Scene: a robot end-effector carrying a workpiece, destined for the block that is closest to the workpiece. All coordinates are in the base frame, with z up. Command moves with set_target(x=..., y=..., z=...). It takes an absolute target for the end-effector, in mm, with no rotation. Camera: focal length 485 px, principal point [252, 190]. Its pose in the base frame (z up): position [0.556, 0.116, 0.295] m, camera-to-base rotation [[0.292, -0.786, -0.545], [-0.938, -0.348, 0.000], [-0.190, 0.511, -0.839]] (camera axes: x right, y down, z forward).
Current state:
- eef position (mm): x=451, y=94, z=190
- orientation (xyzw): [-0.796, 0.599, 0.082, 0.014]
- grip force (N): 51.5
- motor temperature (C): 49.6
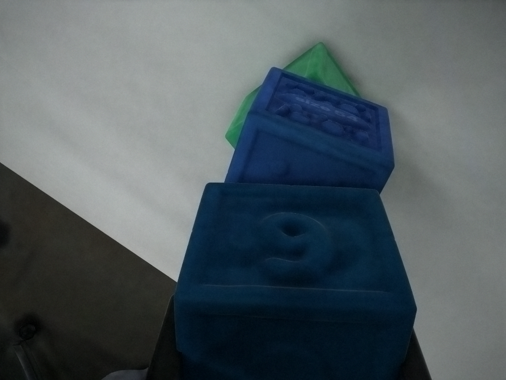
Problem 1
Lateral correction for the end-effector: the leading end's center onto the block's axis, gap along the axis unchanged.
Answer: set_target(x=460, y=96, z=190)

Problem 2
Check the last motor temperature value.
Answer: 49.6 C
